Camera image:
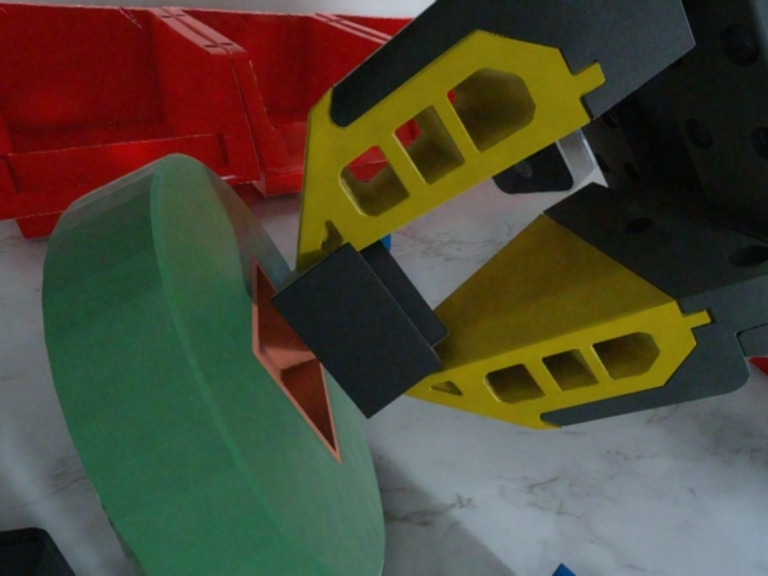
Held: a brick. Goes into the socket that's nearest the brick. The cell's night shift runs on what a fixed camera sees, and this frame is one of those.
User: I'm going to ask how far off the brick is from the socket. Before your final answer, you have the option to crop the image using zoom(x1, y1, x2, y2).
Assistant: zoom(210, 226, 560, 576)
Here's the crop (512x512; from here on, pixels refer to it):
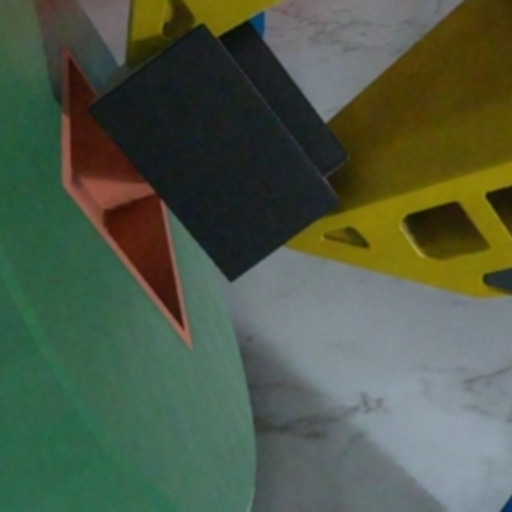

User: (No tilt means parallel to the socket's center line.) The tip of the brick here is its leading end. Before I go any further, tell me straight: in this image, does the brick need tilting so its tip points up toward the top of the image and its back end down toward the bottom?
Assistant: Yes

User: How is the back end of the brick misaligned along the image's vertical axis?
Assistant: Tilted up

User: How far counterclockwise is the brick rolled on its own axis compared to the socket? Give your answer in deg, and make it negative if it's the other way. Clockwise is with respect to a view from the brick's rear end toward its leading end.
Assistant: -22.6

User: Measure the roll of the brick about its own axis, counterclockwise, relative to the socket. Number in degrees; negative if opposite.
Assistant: -22.6

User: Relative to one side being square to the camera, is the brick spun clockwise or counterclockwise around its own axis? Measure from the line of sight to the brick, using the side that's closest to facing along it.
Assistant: Counterclockwise

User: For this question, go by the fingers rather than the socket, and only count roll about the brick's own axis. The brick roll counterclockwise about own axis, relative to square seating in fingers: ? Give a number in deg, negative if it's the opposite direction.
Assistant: -10.9

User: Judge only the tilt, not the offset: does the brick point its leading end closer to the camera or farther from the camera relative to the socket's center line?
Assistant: Farther
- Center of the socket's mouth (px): (124, 188)
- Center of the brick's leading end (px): (165, 165)
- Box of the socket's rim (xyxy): [68, 54, 185, 333]
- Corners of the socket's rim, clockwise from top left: (68, 54), (158, 190), (185, 333), (70, 185)
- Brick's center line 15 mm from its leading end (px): (241, 109)
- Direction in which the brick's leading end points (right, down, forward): [-0.80, 0.60, 0.04]
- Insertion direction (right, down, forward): [-0.90, 0.43, 0.01]
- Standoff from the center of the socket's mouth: 7 mm
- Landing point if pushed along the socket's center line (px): (123, 186)
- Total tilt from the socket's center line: 11.4°
